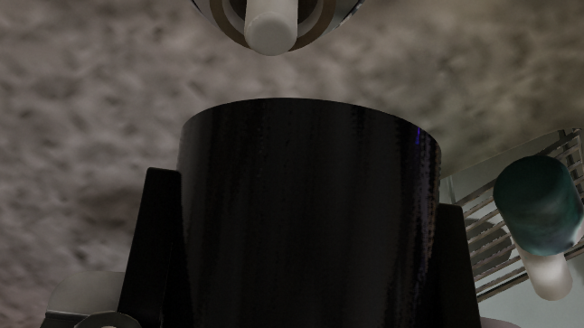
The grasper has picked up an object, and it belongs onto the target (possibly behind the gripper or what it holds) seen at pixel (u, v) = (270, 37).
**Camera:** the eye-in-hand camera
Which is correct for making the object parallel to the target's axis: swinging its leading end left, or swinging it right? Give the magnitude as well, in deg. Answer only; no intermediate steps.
4° left
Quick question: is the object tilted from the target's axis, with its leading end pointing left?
no
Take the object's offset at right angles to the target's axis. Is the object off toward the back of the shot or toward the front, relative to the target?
Toward the back
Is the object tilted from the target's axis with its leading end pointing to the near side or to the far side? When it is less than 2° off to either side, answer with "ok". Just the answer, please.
near side
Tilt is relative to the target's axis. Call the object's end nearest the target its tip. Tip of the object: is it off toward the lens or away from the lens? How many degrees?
Toward the lens, 26°
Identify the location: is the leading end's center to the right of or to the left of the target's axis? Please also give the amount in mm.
9.1 mm right
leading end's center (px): (309,150)
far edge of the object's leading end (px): (309,188)
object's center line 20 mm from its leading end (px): (301,246)
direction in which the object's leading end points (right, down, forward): [0.09, -0.95, 0.29]
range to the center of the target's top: 19.0 cm
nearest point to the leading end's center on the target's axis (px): (264,135)
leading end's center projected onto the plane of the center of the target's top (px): (310,51)
